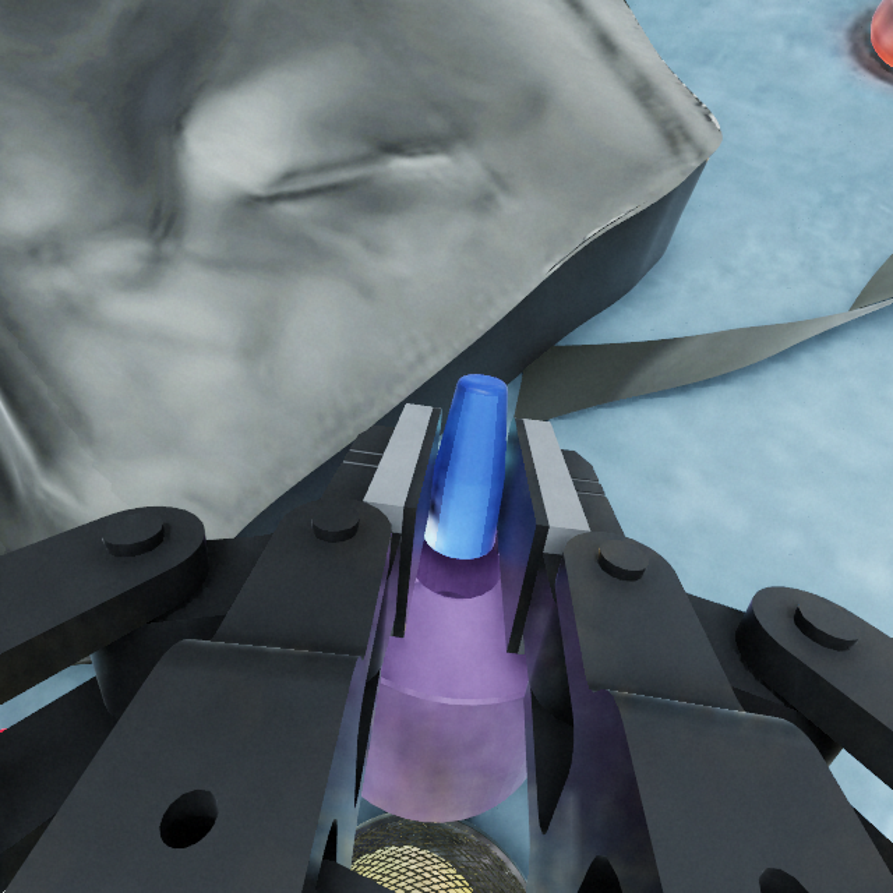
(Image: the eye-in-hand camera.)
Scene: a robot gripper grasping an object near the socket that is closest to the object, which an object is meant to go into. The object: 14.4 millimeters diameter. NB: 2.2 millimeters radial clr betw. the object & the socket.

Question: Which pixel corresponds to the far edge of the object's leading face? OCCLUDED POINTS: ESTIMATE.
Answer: [462, 519]
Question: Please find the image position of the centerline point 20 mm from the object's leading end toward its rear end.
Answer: [472, 449]
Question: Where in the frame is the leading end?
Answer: [459, 538]
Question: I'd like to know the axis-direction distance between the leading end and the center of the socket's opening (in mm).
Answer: 4.0
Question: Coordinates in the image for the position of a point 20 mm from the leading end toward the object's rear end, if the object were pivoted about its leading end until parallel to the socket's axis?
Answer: [473, 457]
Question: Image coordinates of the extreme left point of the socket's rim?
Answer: [410, 552]
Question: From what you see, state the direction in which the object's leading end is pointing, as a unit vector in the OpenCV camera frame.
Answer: [-0.12, 0.90, 0.41]
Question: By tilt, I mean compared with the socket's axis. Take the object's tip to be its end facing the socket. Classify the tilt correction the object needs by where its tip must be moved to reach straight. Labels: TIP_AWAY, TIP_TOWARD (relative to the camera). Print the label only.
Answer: TIP_AWAY
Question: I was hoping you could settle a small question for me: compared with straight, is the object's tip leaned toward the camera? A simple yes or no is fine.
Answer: Yes
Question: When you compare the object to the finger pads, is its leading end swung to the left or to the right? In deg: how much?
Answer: 0°
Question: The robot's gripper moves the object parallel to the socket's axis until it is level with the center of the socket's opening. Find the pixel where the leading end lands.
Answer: [456, 552]
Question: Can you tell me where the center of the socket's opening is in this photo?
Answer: [456, 561]
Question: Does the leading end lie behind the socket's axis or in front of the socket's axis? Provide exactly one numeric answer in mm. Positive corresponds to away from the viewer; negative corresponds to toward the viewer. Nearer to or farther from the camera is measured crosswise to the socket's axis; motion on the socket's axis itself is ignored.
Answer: 2.6
